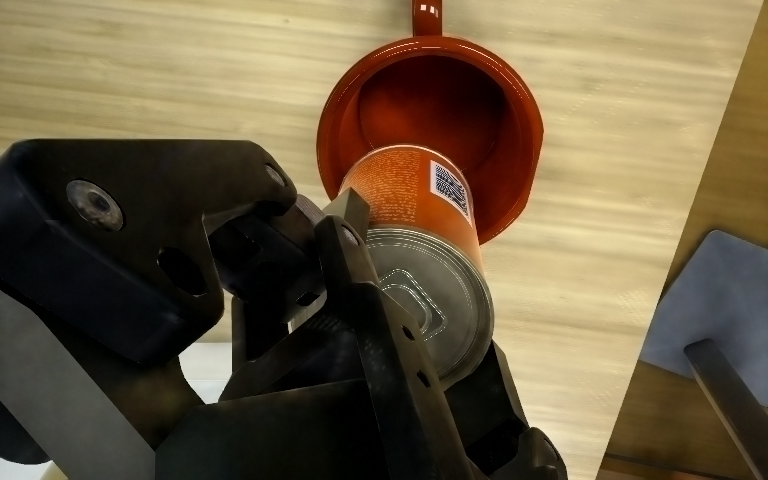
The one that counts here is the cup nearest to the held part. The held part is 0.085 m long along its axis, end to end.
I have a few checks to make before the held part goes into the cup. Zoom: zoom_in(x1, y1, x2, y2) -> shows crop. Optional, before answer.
zoom_in(210, 0, 660, 450)
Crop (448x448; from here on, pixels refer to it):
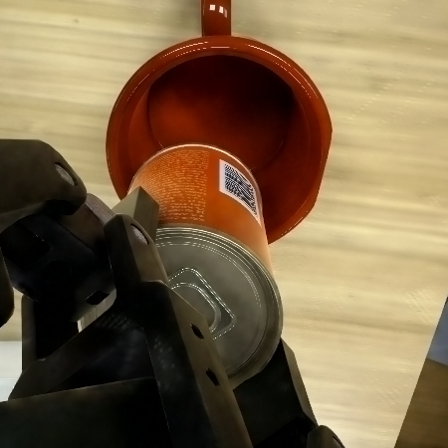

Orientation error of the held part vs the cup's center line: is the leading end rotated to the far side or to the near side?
Far side

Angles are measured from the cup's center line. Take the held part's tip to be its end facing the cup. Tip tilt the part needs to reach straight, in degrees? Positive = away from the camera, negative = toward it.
-3°

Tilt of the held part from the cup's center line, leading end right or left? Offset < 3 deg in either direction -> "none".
none

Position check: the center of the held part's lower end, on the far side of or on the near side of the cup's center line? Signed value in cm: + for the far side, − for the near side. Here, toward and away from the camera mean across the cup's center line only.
1.76

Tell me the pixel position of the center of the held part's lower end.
(193, 208)

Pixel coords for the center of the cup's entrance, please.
(217, 156)

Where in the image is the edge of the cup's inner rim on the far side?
(208, 248)

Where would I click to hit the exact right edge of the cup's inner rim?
(321, 165)

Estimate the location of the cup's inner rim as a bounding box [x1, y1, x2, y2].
[115, 49, 322, 247]

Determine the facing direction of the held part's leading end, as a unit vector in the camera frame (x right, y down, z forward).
[0.07, -0.39, 0.92]

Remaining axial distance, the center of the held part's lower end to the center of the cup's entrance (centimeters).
1.44 cm

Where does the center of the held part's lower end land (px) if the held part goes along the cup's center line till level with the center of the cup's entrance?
(195, 195)

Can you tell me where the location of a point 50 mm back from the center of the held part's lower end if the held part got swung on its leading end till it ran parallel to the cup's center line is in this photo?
(185, 269)
